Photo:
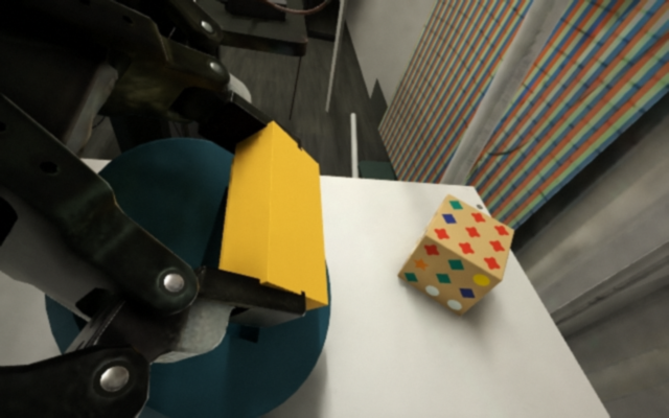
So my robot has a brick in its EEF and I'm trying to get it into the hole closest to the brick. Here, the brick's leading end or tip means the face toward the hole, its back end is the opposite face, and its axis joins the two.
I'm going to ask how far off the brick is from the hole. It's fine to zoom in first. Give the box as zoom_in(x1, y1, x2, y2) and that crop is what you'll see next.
zoom_in(40, 50, 350, 360)
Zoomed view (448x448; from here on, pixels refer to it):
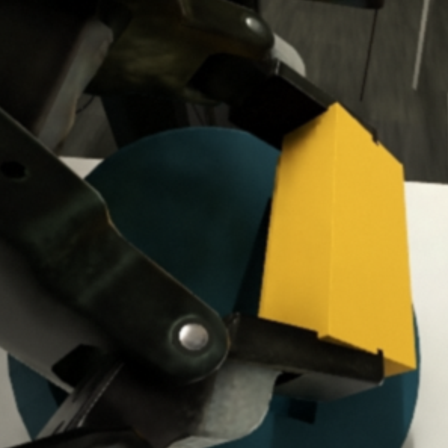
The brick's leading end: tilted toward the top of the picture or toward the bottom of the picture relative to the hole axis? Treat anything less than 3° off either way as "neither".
up
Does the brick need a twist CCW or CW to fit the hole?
It needs a 9° twist CW.
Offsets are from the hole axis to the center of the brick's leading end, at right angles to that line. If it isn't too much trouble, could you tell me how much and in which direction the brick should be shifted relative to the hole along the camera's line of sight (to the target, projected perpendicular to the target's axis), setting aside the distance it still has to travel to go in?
6 mm away from the camera
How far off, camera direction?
6 mm too close to the camera.
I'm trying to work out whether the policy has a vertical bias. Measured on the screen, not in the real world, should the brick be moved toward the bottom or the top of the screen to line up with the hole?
Bottom
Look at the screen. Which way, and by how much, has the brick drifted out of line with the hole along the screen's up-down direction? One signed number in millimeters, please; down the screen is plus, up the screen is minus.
-9 mm
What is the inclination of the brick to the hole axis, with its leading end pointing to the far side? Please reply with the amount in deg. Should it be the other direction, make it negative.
-7
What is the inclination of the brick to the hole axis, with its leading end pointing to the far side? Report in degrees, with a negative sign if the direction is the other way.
-7
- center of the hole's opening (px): (289, 301)
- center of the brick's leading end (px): (304, 258)
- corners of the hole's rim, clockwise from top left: (268, 196), (343, 243), (313, 425), (206, 390)
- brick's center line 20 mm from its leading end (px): (362, 234)
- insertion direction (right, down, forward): [-0.75, 0.41, 0.51]
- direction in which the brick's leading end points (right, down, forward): [-0.86, 0.33, 0.40]
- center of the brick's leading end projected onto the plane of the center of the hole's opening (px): (261, 284)
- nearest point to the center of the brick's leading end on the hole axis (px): (332, 277)
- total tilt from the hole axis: 10°
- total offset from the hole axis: 10 mm
